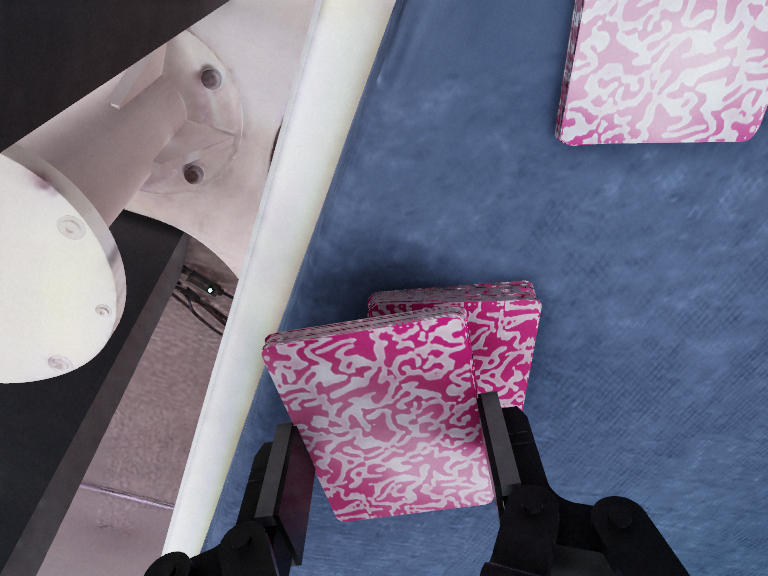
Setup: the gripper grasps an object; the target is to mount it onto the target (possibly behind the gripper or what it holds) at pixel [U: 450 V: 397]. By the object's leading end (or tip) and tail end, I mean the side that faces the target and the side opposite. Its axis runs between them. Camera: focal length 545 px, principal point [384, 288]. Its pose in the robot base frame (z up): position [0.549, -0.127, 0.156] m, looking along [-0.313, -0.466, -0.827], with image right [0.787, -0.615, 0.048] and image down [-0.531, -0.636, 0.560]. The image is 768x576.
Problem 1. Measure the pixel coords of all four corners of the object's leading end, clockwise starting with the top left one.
[261, 334], [464, 301], [493, 492], [338, 510]

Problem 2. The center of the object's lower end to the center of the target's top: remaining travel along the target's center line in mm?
23.7 mm

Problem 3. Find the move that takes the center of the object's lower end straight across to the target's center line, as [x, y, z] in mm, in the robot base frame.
[10.2, -25.7, 0.0]

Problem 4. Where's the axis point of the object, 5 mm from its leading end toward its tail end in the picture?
[391, 434]

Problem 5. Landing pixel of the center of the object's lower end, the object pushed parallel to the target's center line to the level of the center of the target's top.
[387, 372]

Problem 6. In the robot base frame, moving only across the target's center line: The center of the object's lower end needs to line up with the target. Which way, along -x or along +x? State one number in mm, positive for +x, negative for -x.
10.2

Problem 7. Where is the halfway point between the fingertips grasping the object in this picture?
[391, 433]

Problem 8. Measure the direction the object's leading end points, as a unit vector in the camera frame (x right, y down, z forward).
[0.00, -0.57, 0.82]

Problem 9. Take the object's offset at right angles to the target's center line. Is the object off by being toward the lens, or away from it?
Toward the lens, 17.2 mm.

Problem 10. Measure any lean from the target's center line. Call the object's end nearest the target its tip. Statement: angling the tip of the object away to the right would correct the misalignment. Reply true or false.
false

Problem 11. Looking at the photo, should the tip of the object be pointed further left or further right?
It should be pointed further left.

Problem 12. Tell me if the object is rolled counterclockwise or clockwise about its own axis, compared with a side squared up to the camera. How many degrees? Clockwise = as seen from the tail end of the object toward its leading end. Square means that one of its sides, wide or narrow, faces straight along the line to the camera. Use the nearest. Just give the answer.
counterclockwise, 10.9°

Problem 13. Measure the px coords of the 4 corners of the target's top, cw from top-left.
[369, 306], [545, 299], [513, 469], [375, 475]

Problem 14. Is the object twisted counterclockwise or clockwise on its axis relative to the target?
counterclockwise

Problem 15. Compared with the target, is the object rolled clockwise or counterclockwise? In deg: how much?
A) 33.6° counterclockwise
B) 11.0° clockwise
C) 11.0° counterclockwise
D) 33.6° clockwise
C

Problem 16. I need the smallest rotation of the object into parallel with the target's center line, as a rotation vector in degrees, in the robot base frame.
[1, 3, 0]

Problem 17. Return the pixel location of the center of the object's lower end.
[391, 422]
